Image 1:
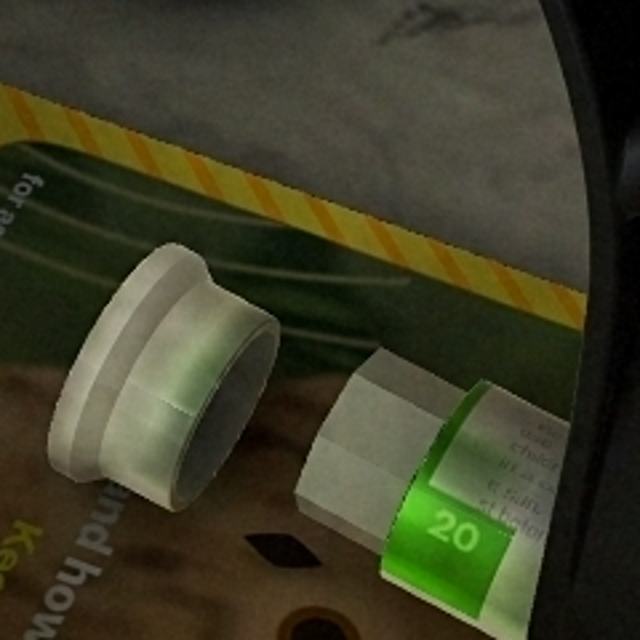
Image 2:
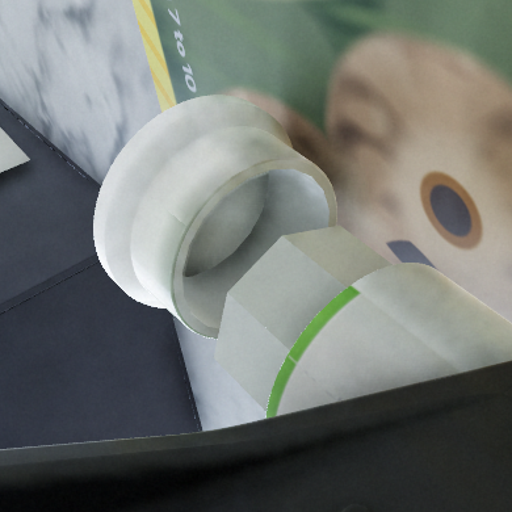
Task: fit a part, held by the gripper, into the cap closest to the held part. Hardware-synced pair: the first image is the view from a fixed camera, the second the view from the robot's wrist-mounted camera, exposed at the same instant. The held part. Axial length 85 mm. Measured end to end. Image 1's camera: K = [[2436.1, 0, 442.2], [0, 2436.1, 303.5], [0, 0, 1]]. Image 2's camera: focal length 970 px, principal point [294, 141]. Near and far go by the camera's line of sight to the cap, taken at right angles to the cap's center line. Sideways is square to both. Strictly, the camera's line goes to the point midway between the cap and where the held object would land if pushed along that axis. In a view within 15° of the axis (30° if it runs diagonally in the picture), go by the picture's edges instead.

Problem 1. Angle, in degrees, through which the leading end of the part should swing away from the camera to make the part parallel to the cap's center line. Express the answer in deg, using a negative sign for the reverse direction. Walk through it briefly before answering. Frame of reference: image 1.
If it were straight, the part would be seen about 80° from end-on
It's seen about 79° from end-on
Its rear end leans 80 - 79 = 1° toward the camera, so its leading end points away from the camera
=> -1
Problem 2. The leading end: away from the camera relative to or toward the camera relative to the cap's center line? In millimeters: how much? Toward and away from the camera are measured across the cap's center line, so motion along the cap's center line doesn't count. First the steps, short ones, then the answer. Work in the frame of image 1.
Image 1: leading end at [339, 429], cap at [226, 415]
Image 2: leading end at [292, 307], cap at [259, 251]
Let g be the gap along the axis, d the offset away from image 1's camera, and s the offset downward in image 1
s ≈ -5.4 mm
In image 1 it looks 13.7 mm out along the axis: 0.98 g + 0.22 d = 13.7
In image 2 it looks 2.9 mm across the axis (down is positive): -1.0 d - 0.1 s = 2.9
Solving: g = 14.5 mm, d = -2.4 mm
=> 2.4 mm toward
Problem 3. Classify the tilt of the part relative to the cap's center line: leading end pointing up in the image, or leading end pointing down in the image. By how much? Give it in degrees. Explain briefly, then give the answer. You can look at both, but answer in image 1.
Leading end at [339, 429]
20 mm back along its center line: [474, 500]
If it were straight, that would be at [474, 501]
The difference has a component of 0.9 px up in the image
At about 7.8 px/mm, that's 0.9 / 7.8 = 0.1 mm
Its rear end leans asin(0.1 / 20) = 0° that way
=> 0°
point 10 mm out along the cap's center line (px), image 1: [292, 450]
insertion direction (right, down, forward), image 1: [-0.88, -0.46, 0.16]
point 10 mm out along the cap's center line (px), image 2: [303, 286]
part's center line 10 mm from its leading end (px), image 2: [343, 351]
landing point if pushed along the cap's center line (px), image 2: [226, 252]
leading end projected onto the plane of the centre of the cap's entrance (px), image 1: [242, 377]
